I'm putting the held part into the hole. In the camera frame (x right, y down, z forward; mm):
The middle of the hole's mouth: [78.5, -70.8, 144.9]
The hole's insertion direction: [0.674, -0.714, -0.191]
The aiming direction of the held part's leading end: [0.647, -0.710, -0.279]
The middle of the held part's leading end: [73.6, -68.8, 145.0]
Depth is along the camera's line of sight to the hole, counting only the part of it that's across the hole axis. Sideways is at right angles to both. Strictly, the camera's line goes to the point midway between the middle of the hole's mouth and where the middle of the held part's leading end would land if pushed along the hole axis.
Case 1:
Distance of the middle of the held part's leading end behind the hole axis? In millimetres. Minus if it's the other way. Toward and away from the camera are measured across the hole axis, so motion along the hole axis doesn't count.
-1
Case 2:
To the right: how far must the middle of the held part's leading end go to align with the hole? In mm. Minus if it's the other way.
2
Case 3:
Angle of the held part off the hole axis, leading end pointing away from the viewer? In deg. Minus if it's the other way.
-5
